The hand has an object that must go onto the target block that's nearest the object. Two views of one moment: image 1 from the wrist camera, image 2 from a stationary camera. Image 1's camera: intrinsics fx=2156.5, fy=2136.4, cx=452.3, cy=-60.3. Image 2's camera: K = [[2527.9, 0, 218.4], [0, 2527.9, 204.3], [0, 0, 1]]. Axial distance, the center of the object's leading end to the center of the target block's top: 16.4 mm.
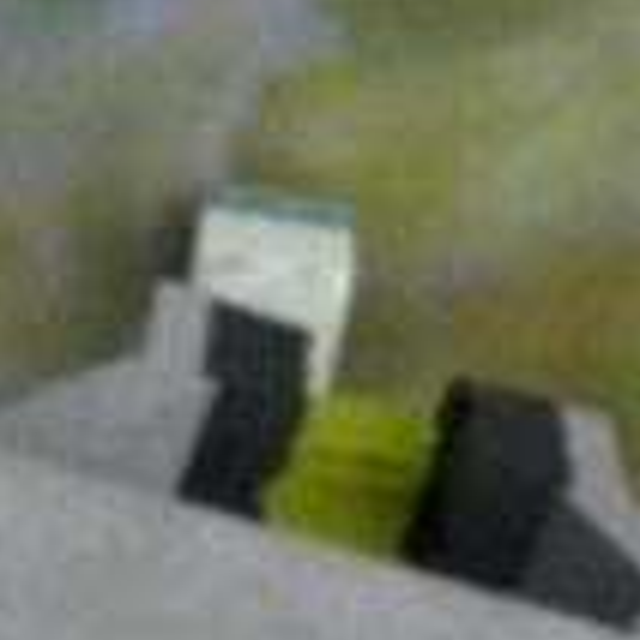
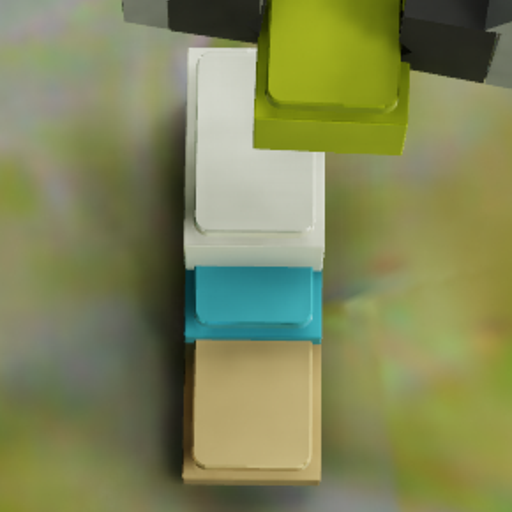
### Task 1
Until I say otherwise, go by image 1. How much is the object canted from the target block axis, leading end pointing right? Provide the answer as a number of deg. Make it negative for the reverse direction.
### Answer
0
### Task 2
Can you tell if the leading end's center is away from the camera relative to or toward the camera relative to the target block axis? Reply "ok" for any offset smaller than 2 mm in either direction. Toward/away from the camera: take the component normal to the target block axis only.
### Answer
ok
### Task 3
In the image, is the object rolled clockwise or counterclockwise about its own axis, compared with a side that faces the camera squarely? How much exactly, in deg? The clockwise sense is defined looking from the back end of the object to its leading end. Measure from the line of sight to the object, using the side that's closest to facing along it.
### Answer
Clockwise, 11°
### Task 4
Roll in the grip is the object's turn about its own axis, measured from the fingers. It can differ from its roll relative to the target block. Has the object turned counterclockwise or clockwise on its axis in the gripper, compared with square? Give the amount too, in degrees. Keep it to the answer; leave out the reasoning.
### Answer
Counterclockwise, 8°
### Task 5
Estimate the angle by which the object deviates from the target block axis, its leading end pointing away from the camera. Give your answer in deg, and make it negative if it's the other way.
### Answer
0
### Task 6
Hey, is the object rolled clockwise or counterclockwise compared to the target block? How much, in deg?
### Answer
Clockwise, 2°
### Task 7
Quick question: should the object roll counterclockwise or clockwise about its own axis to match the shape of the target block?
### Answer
Counterclockwise
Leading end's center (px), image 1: x=328, y=467
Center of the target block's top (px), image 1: x=253, y=373
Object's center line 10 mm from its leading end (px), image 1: x=327, y=528
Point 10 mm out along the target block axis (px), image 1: x=248, y=425
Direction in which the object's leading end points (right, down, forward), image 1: [-0.04, -0.32, 0.95]
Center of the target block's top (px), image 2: x=255, y=140
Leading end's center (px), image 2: x=330, y=83
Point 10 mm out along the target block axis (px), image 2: x=255, y=110
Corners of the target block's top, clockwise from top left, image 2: x=195, y=49, x=316, y=51, x=315, y=233, x=192, y=232
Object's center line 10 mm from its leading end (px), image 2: x=333, y=48
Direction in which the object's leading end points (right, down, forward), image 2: [0.00, 0.31, 0.95]
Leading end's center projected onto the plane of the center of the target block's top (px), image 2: x=325, y=134
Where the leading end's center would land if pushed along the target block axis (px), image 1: x=331, y=377
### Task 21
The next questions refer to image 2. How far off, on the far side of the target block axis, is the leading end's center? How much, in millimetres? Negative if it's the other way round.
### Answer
1
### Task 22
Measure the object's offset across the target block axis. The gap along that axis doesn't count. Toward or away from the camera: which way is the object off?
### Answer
Away from the camera
